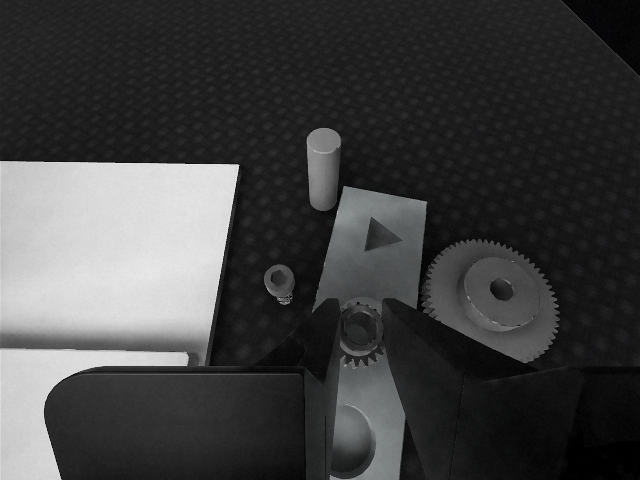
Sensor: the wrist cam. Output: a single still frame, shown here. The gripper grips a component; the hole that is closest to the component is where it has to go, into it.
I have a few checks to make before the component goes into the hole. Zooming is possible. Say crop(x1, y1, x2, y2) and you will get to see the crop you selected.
crop(260, 240, 440, 420)
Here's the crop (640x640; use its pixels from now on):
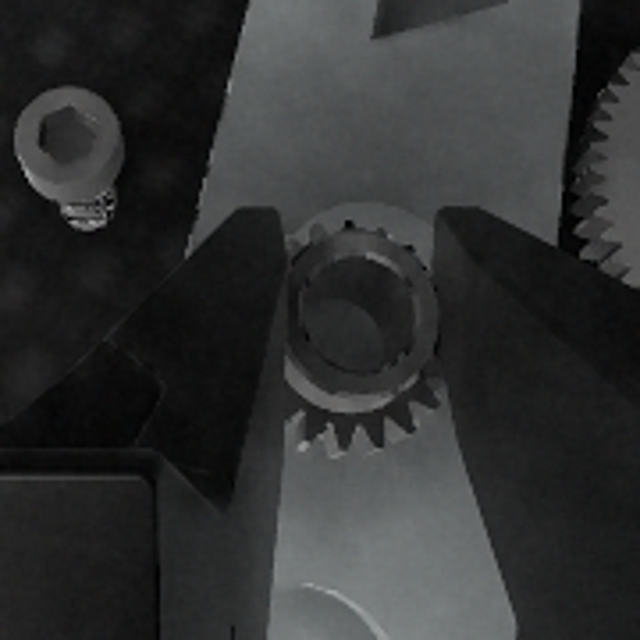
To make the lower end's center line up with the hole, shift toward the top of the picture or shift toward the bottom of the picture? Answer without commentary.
up
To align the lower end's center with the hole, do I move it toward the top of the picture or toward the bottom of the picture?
up
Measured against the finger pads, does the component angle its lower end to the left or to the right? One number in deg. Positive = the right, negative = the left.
-1
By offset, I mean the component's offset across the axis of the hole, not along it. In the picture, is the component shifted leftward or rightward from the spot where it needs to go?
It's shifted leftward.
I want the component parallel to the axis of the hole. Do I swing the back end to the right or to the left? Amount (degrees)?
1° left
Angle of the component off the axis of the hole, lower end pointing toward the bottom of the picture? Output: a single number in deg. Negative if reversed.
-1
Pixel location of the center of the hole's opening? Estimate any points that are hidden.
(370, 296)
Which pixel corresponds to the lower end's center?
(335, 347)
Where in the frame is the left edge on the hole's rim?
(273, 296)
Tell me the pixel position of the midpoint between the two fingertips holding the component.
(340, 261)
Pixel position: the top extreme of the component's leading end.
(331, 244)
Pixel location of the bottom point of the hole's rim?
(377, 398)
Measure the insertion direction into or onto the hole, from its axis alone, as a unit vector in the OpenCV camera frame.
[0.00, 0.46, 0.89]
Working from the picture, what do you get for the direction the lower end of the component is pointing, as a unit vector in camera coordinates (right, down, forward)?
[-0.01, 0.44, 0.90]
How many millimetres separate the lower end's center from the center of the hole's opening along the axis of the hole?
Hard to tell when looking along the axis: about 2 to 18 mm. A side view would settle it.
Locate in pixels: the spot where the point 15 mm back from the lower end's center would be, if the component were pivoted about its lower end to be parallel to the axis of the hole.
(350, 318)
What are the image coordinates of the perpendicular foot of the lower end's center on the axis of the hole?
(385, 269)
